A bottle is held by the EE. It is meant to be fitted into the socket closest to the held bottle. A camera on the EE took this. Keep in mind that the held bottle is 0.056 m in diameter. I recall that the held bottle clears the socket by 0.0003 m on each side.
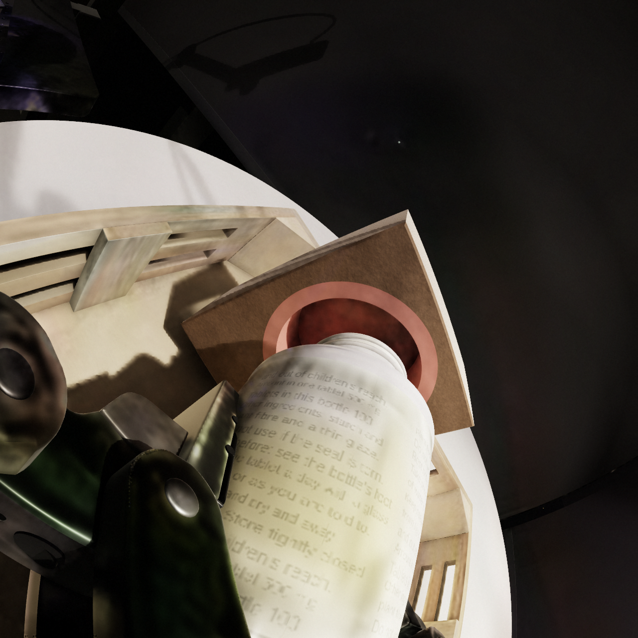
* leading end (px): [356, 375]
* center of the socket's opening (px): [345, 368]
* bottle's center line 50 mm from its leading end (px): [305, 498]
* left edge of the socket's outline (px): [276, 343]
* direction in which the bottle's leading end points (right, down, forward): [0.33, -0.45, 0.83]
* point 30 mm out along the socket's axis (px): [324, 422]
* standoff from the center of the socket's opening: 8.1 mm
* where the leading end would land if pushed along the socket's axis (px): [360, 363]

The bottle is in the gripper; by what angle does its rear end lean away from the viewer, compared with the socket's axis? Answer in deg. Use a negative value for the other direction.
3

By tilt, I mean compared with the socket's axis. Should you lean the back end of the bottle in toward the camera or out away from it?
toward

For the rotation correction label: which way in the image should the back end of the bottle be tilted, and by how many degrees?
Right, 2°

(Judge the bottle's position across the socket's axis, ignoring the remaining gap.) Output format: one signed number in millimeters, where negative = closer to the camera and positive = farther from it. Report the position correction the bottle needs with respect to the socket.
4.6

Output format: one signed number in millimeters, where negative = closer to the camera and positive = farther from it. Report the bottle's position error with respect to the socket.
-4.6
